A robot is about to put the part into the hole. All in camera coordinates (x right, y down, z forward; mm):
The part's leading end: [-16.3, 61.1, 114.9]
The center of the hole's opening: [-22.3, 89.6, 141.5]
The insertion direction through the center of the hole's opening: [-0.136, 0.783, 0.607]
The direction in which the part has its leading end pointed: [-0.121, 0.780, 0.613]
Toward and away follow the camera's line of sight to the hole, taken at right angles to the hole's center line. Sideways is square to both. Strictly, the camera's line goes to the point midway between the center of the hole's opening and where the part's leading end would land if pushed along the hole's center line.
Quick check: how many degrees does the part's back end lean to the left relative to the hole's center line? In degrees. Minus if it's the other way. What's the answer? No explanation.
1

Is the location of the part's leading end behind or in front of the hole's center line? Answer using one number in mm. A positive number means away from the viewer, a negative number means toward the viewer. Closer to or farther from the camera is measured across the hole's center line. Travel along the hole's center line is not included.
-4

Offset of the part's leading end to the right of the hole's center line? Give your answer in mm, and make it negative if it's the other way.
1

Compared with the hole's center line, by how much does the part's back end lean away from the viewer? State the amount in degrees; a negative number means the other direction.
0
